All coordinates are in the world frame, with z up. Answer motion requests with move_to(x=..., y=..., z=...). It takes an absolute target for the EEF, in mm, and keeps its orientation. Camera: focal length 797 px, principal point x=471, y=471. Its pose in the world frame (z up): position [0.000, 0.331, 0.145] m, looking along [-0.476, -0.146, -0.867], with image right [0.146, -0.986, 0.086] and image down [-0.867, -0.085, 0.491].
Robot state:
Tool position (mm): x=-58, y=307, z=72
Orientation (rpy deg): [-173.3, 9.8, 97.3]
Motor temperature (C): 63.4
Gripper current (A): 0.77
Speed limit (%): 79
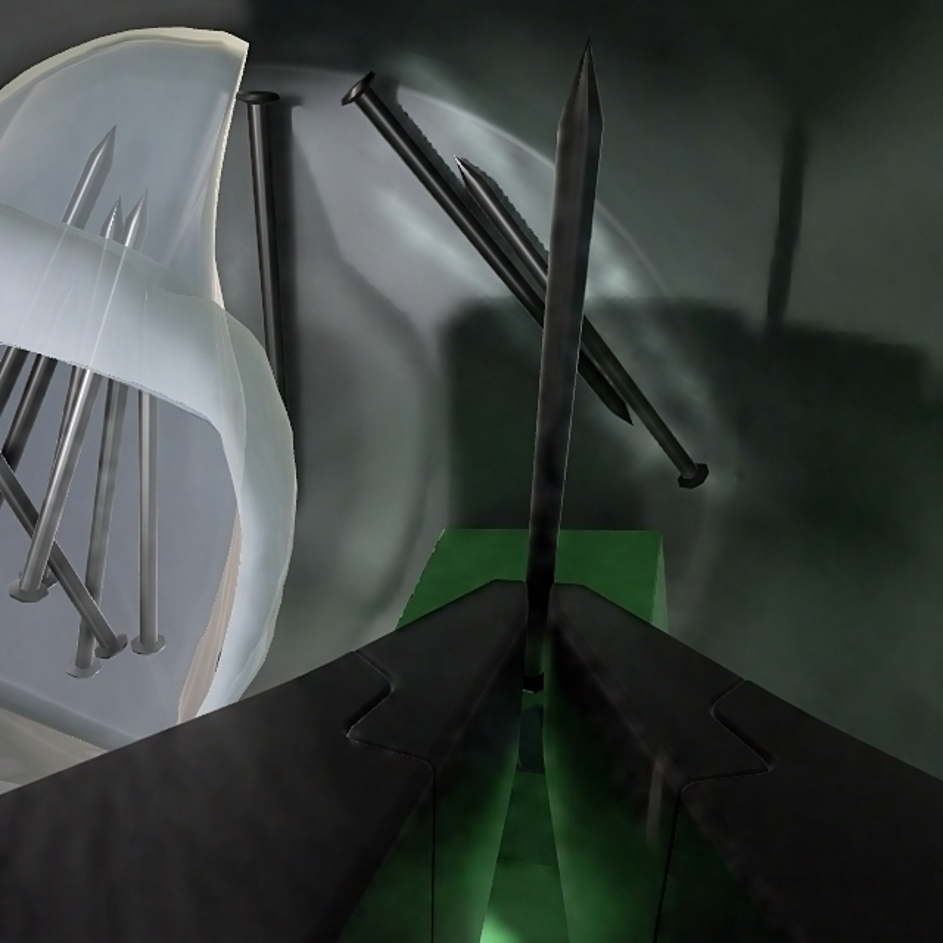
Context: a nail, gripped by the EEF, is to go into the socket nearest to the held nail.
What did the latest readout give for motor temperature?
63.4 C

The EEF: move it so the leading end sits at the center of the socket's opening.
move_to(x=-69, y=303, z=72)
